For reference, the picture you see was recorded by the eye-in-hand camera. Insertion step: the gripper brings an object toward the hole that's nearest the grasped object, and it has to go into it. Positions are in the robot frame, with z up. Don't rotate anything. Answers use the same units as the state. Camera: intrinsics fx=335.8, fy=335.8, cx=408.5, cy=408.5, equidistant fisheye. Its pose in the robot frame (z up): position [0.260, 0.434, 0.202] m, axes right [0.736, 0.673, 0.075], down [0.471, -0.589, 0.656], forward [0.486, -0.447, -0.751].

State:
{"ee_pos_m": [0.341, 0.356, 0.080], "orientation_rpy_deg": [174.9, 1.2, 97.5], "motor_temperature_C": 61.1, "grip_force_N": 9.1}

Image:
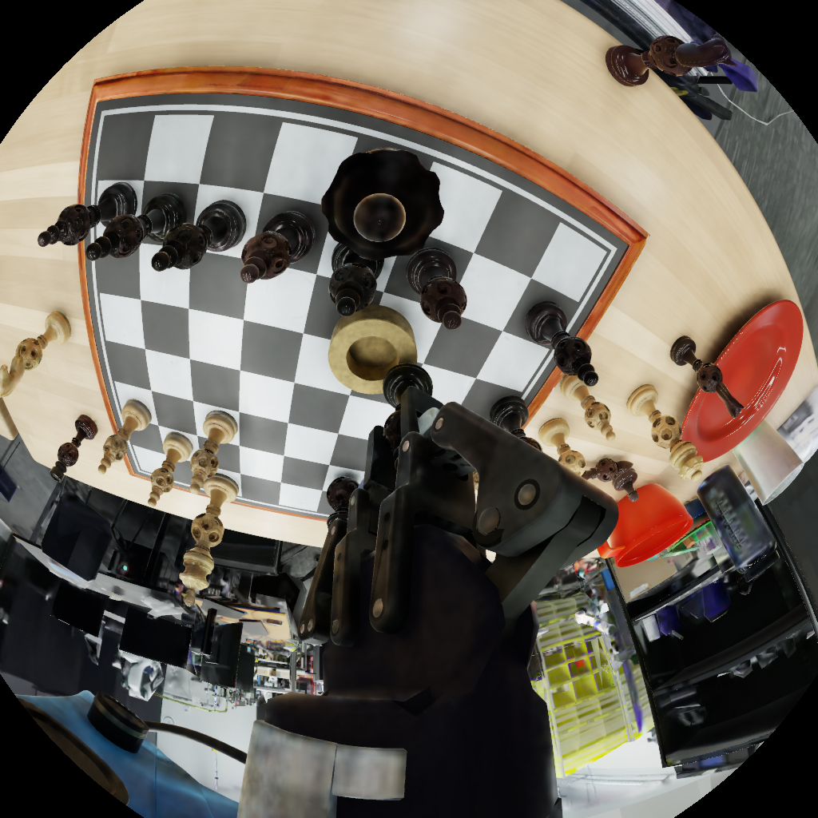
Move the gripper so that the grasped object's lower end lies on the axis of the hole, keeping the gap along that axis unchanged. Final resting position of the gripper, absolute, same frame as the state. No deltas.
[0.318, 0.352, 0.080]
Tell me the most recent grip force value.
9.1 N
